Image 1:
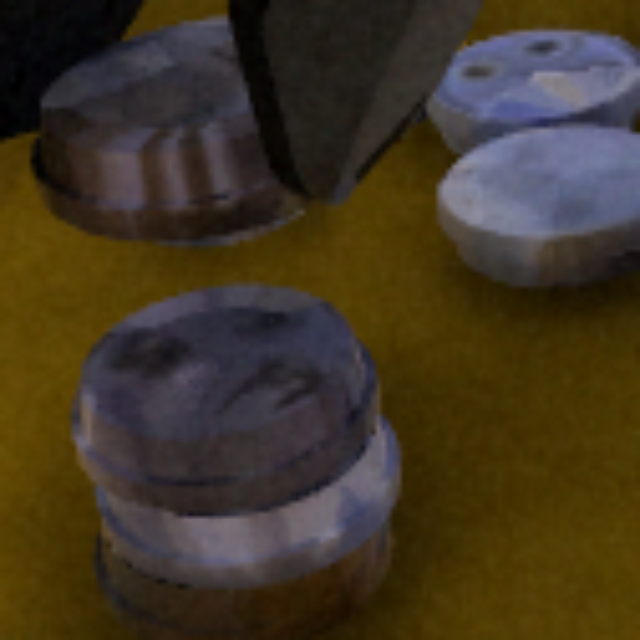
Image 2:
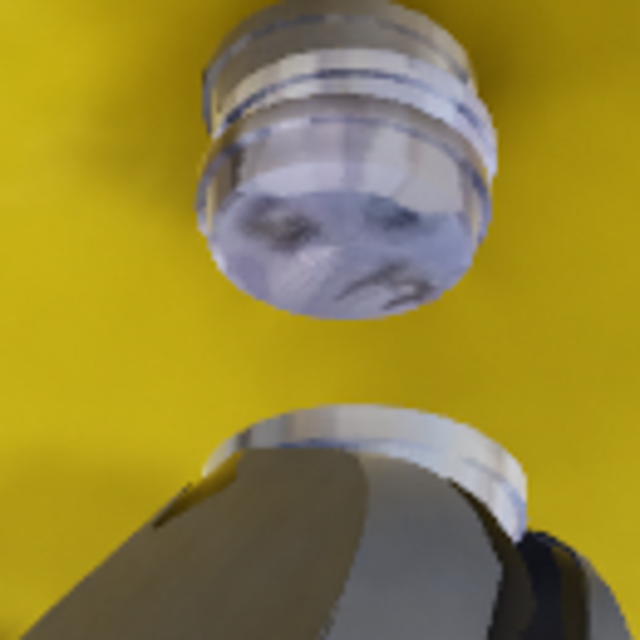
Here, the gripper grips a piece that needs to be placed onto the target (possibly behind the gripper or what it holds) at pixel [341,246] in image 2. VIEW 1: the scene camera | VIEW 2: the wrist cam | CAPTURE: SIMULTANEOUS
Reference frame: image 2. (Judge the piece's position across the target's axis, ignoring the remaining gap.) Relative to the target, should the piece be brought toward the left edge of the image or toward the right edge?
It should be brought toward the left edge.

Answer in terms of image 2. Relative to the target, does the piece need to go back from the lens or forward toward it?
Forward toward the lens, 5 mm.
